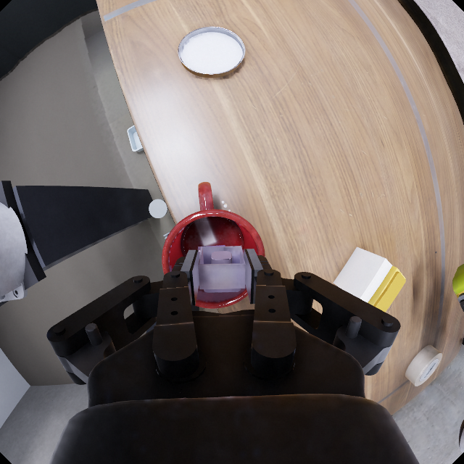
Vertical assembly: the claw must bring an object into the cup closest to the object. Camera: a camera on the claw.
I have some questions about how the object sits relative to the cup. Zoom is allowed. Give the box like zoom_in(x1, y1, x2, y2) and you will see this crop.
zoom_in(130, 150, 310, 330)
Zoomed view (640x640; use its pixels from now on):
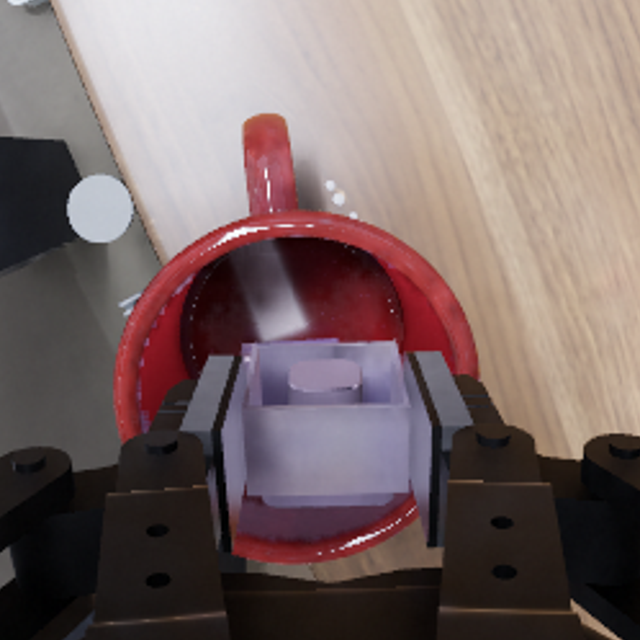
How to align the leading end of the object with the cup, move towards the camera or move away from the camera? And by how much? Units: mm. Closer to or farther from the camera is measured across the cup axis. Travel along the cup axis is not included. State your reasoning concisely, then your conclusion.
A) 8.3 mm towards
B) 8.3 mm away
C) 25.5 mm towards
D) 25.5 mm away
Leading end at (325, 382), cup at (298, 401)
Gap along the axis ≈ 14.7 mm
Pushed straight in, it lands at (321, 365)
Its miss has a component of 32.3 px towards the camera
Scale that way ≈ 3.91 px/mm
Offset = 32.3 / 3.91 = 8.3 mm
=> B
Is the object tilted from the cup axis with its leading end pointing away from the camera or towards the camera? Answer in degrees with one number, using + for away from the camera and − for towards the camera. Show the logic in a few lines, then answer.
If it were straight, the object would be seen about 17° from end-on
It's seen about 25° from end-on
Its back end leans 25 - 17 = 8° away from the camera, so its leading end points towards the camera
=> -8
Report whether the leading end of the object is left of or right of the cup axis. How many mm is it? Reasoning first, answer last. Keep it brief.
Leading end at (325, 382), cup at (298, 401)
Gap along the axis ≈ 14.7 mm
Pushed straight in, it lands at (321, 365)
Its miss has a component of 28.3 px right
Scale that way ≈ 4.07 px/mm
Offset = 28.3 / 4.07 = 7.0 mm
=> 7.0 mm right
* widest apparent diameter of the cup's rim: 329 px
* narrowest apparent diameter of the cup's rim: 312 px
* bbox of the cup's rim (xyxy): [133, 234, 461, 548]
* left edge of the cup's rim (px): (135, 423)
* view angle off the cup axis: 18°
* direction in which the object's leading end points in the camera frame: [-0.05, -0.31, 0.95]
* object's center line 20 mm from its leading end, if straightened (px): (331, 410)
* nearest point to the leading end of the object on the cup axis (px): (300, 420)
